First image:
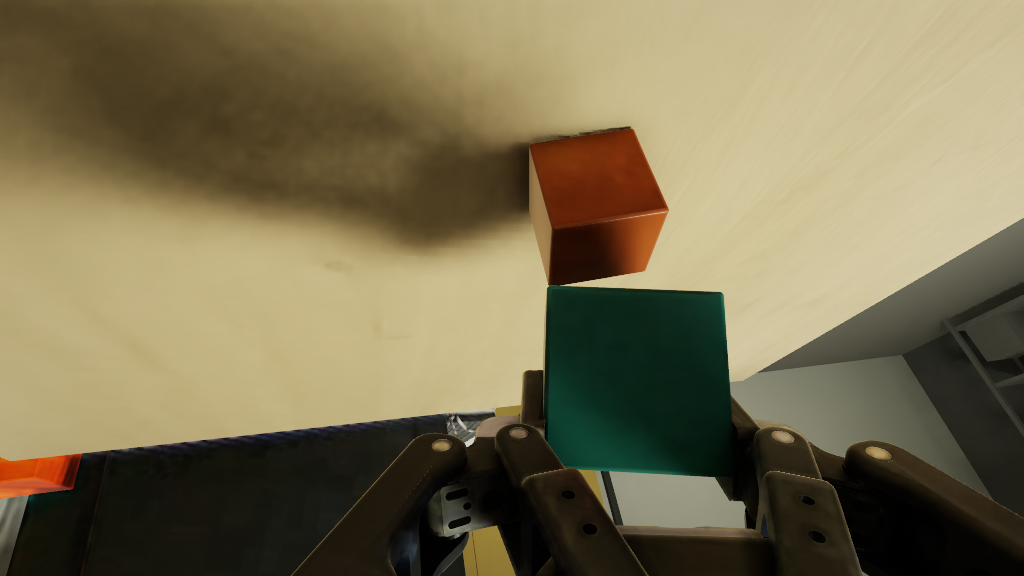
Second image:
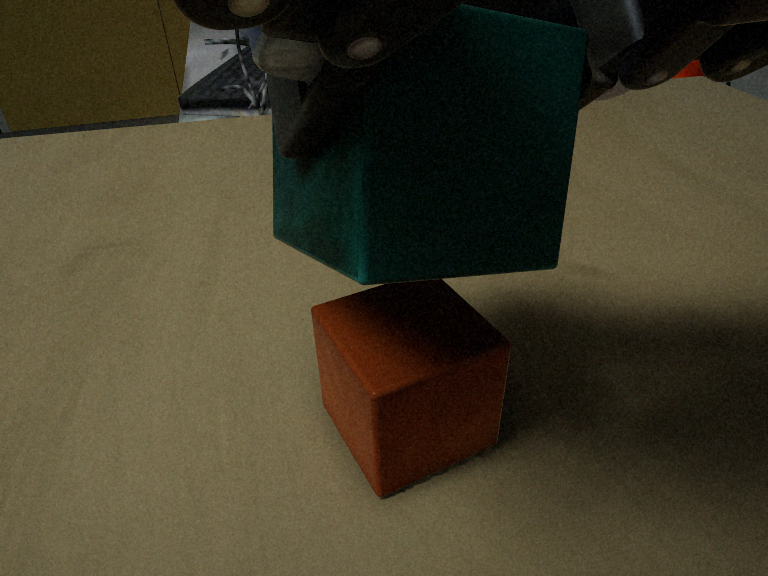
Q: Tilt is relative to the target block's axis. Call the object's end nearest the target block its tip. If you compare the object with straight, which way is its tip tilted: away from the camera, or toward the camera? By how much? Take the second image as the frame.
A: Toward the camera, 20 degrees
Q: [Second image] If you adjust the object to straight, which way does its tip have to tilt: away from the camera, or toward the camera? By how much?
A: Away from the camera, 20 degrees
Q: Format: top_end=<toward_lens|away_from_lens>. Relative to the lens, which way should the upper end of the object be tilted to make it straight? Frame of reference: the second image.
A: top_end=toward_lens
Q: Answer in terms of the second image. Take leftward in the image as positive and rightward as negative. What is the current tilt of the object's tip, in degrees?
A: 4°
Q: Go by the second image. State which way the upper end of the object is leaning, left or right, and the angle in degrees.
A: Right, 4 degrees
